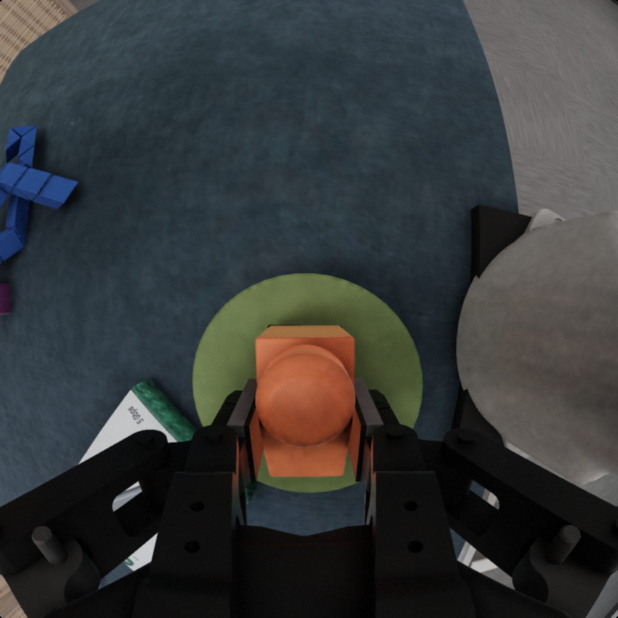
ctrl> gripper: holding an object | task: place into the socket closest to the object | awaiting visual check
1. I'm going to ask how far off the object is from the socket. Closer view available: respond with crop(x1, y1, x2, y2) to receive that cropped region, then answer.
crop(200, 250, 470, 520)
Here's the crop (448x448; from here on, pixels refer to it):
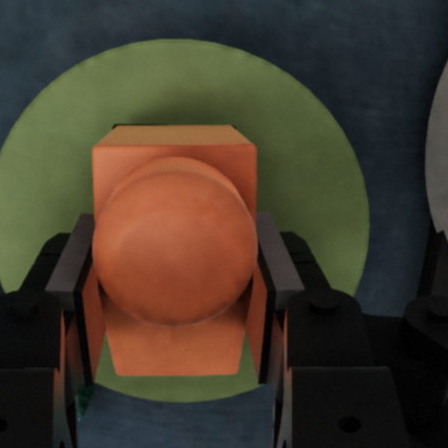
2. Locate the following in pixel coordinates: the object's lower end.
[176, 241]
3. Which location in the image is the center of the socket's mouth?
[173, 241]
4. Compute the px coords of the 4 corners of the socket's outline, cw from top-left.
[112, 123], [236, 124], [230, 344], [117, 340]
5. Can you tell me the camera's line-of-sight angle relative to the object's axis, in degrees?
19.3
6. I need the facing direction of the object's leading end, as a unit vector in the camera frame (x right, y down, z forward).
[0.00, -0.05, 1.00]
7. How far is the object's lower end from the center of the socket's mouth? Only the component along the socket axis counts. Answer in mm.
4.1 mm
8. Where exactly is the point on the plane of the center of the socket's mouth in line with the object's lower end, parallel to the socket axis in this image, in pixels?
[177, 237]
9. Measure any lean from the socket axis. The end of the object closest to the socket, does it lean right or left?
It leans left.
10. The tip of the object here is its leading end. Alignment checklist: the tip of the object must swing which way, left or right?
right
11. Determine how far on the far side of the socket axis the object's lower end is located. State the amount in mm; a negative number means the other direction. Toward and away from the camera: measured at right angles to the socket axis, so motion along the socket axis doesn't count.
-1.6
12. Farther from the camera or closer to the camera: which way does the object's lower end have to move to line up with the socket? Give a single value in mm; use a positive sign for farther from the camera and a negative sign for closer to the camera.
1.6
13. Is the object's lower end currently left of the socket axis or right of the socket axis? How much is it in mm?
0.7 mm right
